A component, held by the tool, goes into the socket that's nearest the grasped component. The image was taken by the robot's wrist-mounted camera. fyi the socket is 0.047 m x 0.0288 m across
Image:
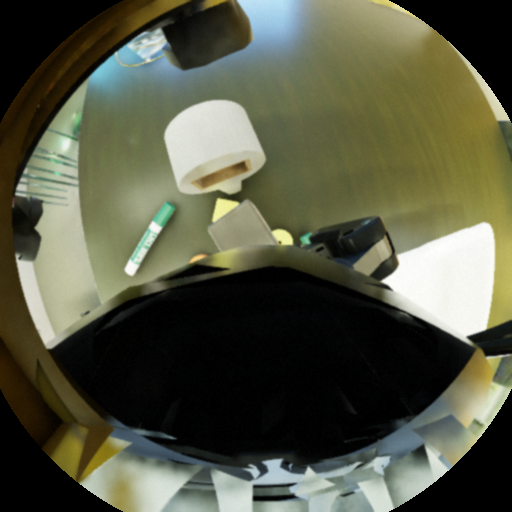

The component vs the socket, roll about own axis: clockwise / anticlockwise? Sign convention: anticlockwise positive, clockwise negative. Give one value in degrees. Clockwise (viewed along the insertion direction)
6
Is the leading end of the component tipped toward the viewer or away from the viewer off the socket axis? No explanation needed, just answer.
Away
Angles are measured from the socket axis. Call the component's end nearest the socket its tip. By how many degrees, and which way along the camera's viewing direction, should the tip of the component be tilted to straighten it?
9° toward the camera
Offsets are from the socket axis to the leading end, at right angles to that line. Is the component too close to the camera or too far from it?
Too far
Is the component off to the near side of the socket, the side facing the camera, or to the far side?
far
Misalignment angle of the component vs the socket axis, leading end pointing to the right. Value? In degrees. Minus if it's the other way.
-12
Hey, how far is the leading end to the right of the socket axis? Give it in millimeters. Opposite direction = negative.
-5
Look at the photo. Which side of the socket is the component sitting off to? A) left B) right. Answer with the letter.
A
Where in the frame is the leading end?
(231, 215)
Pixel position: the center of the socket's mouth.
(222, 175)
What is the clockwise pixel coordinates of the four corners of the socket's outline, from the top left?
(194, 181), (245, 160), (248, 170), (203, 188)
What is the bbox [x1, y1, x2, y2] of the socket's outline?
[194, 160, 248, 188]
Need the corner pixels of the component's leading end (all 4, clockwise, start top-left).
(206, 227), (247, 198), (253, 204), (217, 229)
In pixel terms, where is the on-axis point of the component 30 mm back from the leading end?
(247, 241)
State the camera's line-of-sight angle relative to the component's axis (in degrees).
73 degrees
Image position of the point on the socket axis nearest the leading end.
(235, 211)
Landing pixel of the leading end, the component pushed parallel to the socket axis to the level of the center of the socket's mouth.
(218, 181)
